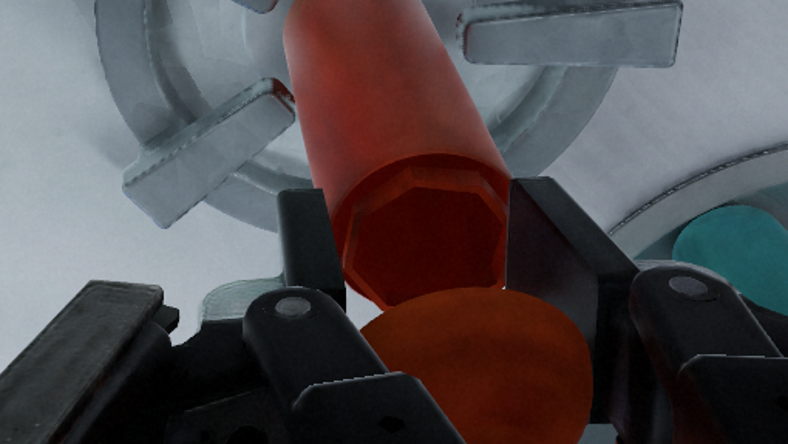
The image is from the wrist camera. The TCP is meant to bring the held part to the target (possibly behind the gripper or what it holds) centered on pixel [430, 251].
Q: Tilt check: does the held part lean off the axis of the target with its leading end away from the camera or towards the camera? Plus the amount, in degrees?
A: 3.6 deg towards
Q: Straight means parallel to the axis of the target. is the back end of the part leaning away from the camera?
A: yes
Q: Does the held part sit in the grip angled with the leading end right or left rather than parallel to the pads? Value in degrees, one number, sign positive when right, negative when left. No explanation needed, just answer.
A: +1.2
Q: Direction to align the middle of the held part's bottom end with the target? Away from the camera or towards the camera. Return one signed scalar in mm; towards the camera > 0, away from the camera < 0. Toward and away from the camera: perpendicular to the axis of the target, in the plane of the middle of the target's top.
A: -4.4
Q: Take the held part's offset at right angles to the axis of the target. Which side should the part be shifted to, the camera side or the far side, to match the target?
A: The far side, 4.4 mm.
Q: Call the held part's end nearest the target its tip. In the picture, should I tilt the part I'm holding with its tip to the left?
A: No
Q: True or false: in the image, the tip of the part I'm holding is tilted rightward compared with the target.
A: False
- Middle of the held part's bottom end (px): [457, 381]
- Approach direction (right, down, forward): [0.05, -0.48, 0.87]
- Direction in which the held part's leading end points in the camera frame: [0.00, -0.53, 0.85]
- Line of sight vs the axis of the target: 37.8 deg
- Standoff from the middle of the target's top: 34.6 mm
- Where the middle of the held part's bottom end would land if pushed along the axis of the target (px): [422, 231]
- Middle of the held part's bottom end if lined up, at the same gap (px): [467, 404]
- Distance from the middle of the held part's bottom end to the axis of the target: 4.4 mm
